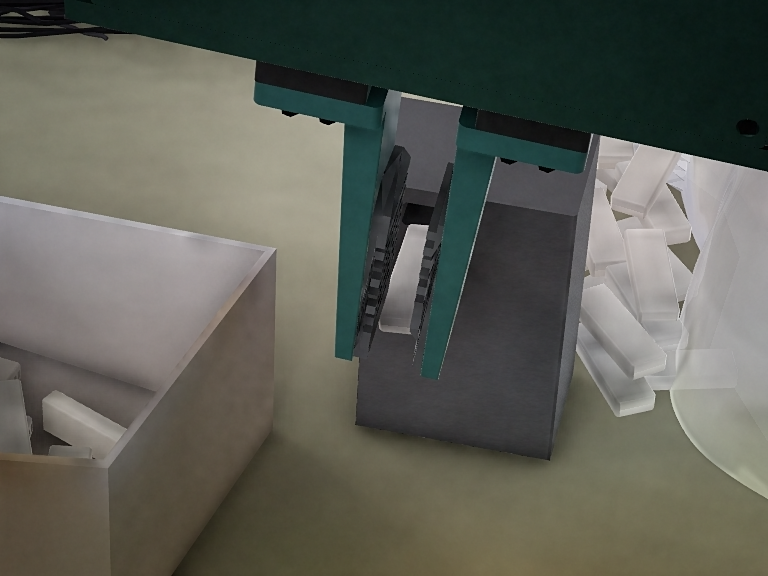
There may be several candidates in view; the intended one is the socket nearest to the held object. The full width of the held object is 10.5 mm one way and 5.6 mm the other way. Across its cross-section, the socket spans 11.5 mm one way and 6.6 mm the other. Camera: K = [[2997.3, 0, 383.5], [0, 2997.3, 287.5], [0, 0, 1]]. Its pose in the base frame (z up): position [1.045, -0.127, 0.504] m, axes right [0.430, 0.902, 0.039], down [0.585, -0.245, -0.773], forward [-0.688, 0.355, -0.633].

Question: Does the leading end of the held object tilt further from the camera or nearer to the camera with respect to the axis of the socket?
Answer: nearer
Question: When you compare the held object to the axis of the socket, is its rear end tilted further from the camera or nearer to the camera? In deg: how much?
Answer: further, 6 degrees
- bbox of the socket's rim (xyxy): [401, 201, 450, 232]
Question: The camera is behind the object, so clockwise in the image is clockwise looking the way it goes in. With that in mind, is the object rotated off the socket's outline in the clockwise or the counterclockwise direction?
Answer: It's rotated off in the counterclockwise direction.
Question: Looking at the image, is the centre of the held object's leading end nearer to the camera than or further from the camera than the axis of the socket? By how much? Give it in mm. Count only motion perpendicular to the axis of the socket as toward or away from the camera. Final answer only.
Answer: further, 2.8 mm
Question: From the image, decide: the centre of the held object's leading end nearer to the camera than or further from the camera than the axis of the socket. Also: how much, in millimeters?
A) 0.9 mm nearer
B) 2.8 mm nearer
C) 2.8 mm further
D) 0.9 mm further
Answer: C
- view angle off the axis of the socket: 39 degrees
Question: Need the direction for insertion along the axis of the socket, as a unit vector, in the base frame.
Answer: [-0.79, 0.61, 0.00]
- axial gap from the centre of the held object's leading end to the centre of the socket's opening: 1.3 mm
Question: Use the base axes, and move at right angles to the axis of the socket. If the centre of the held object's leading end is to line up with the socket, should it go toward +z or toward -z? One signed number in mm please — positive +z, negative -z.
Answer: 3.3
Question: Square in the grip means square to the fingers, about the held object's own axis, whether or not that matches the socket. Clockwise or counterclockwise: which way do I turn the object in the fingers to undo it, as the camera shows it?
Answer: clockwise
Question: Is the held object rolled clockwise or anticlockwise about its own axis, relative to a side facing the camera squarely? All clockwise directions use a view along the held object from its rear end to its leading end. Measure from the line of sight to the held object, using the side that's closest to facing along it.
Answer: anticlockwise
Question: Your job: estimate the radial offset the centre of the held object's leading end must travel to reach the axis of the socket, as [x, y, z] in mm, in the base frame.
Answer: [-1.1, -1.4, 3.3]
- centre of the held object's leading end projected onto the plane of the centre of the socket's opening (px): [432, 229]
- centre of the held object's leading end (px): [431, 232]
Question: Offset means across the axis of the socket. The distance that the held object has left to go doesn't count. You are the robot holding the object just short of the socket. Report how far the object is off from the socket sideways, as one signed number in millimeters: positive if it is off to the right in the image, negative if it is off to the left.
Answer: +2.4 mm
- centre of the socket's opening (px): [426, 217]
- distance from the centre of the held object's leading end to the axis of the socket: 3.7 mm
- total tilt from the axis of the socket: 6 degrees
